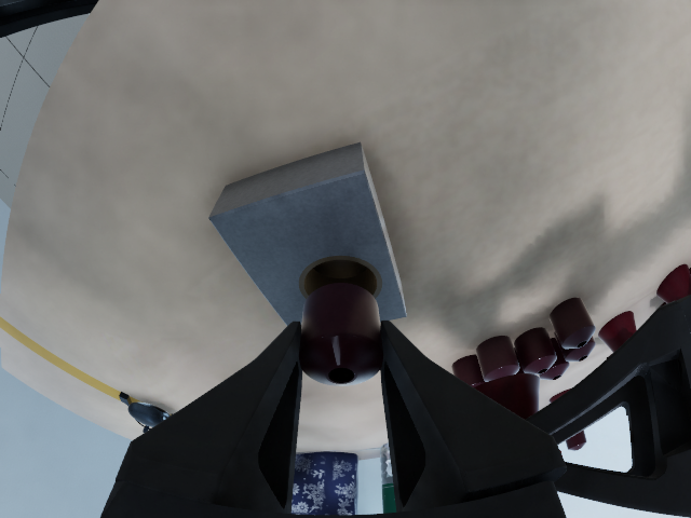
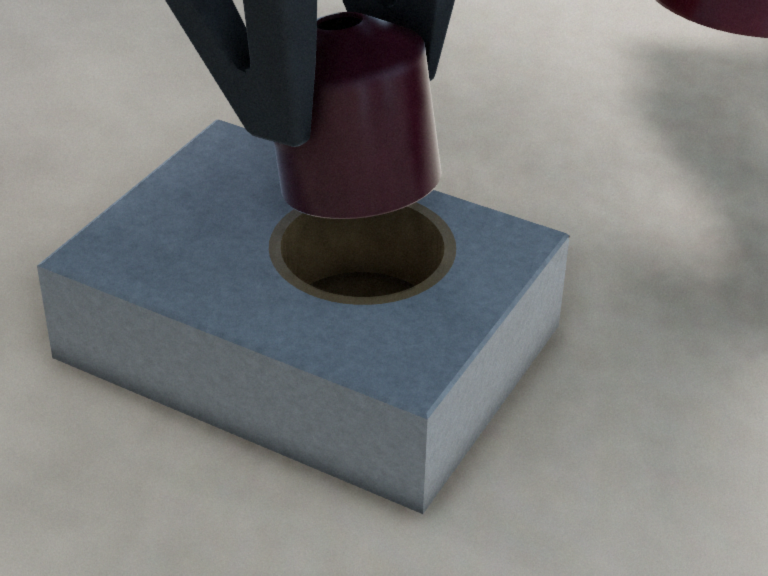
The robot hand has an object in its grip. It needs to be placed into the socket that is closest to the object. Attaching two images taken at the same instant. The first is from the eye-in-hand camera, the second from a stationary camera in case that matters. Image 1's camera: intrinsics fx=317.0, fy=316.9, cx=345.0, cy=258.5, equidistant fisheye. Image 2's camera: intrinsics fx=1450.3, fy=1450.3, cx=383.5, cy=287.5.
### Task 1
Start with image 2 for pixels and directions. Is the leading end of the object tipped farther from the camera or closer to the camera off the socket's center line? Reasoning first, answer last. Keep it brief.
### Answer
Leading end at (361, 181)
30 mm back along its center line: (340, 30)
If it were straight, that would be at (362, 40)
The difference has a component of 12.5 px farther from the camera
At about 2.77 px/mm, that's 12.5 / 2.77 = 4.5 mm
Its rear end leans asin(4.5 / 30) = 9° that way, so its leading end points closer to the camera
So: closer

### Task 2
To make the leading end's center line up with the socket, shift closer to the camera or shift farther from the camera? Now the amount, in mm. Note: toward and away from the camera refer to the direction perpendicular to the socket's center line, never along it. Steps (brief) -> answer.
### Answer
Image 2: leading end at (361, 181), socket at (362, 245)
Image 1: leading end at (340, 312), socket at (340, 286)
Let g be the gap along the axis, d the offset away from image 2's camera, and s the offset to the right in image 2
s ≈ -0.3 mm
In image 2 it looks 11.9 mm out along the axis: 0.8 g + 0.6 d = 11.9
In image 1 it looks 10.6 mm out along the axis: 0.75 g - 0.48 d + 0.45 s = 10.6
Solving: g = 14.6 mm, d = 0.4 mm
So: closer, 0.4 mm

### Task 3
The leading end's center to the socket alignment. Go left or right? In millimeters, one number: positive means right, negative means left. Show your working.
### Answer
Leading end at (361, 181), socket at (362, 245)
Gap along the axis ≈ 14.6 mm
Pushed straight in, it lands at (360, 243)
Its miss has a component of 1.8 px left
Scale that way ≈ 5.14 px/mm
Offset = 1.8 / 5.14 = 0.4 mm
So: +0.4

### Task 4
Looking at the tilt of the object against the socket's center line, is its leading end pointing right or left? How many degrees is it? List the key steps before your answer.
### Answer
Leading end at (361, 181)
30 mm back along its center line: (340, 30)
If it were straight, that would be at (362, 40)
The difference has a component of 22.8 px left
At about 5.66 px/mm, that's 22.8 / 5.66 = 4.0 mm
Its rear end leans asin(4.0 / 30) = 8° that way, so its leading end points right
So: right, 8°
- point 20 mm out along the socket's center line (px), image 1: (340, 324)
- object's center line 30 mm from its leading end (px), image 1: (341, 371)
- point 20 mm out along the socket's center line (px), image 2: (363, 159)
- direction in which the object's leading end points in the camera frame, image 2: [0.12, 0.86, 0.50]
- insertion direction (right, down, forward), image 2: [-0.02, 0.78, 0.63]
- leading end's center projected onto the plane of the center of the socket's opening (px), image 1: (340, 285)

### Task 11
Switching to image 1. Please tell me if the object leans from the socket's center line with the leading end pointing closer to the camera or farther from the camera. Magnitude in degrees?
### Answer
farther, 12°

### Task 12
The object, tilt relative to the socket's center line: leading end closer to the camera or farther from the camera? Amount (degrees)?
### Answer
farther, 12°
